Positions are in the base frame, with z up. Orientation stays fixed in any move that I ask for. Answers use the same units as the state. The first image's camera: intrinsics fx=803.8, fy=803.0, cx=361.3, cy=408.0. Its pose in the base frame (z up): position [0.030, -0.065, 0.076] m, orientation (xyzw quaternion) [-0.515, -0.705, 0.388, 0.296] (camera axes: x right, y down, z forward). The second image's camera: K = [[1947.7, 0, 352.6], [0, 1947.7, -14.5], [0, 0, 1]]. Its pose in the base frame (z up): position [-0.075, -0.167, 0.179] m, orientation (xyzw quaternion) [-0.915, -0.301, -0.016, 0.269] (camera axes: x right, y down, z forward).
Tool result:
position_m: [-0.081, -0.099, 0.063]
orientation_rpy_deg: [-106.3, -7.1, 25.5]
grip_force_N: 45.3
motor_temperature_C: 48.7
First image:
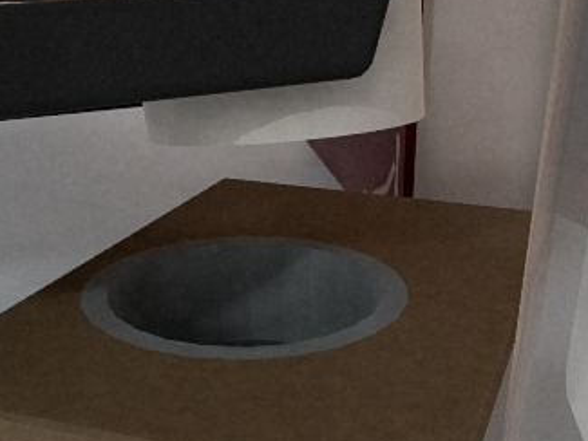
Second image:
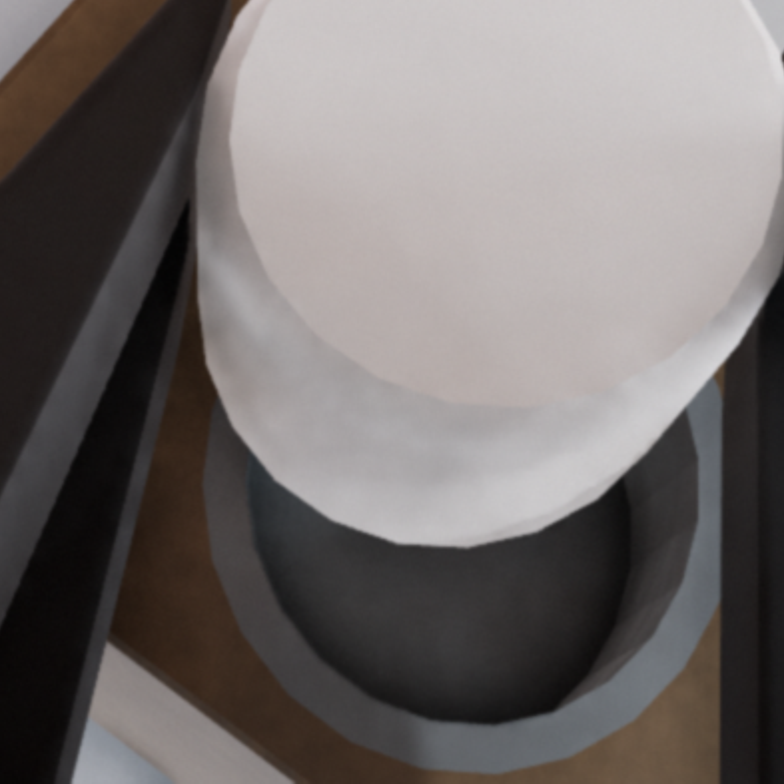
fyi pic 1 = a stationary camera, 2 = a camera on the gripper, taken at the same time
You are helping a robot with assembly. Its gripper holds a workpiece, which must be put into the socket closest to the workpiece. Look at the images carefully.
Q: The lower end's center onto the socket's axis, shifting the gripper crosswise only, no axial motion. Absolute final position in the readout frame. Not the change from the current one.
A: [-0.071, -0.102, 0.063]
